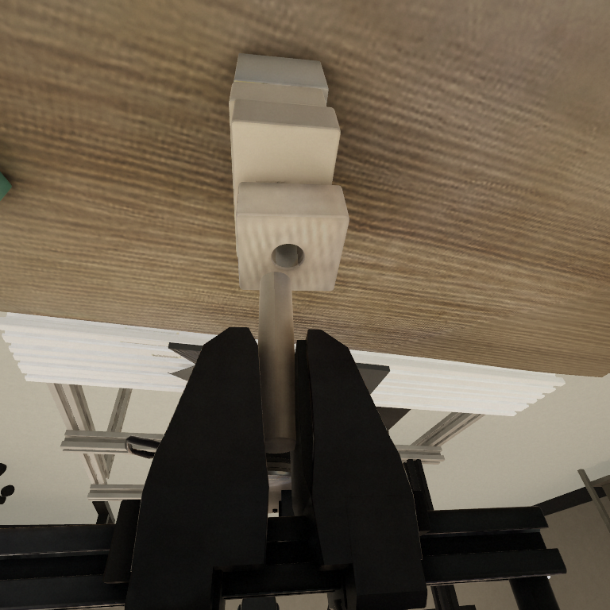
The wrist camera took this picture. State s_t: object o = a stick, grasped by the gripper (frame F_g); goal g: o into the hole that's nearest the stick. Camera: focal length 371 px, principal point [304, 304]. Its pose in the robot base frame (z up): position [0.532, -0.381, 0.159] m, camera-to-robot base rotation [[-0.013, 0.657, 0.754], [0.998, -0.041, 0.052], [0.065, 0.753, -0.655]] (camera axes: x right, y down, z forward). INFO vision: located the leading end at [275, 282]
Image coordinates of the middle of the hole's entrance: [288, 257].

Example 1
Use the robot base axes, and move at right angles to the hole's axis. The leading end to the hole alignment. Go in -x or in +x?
-x

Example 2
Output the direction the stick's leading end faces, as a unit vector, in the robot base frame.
[-0.01, 0.01, -1.00]

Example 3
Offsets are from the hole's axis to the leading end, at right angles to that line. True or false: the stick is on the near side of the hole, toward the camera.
False

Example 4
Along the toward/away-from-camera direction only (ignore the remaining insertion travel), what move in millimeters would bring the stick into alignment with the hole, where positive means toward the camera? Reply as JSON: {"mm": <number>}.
{"mm": 4.9}

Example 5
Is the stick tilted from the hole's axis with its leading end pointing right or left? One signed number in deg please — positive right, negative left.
0

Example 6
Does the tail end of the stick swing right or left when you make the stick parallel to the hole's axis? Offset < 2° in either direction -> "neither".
neither

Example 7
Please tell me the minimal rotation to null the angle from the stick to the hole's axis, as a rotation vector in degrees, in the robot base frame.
[0, -1, 0]
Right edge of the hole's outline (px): [304, 257]
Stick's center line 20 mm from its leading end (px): [276, 338]
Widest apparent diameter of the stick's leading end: 31 px
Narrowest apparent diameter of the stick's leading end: 22 px
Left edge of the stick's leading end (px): [259, 282]
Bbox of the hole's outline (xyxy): [271, 245, 304, 269]
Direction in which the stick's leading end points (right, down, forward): [-0.06, -0.76, 0.65]
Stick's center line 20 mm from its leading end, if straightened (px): [276, 337]
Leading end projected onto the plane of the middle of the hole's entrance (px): [275, 270]
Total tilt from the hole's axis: 1°
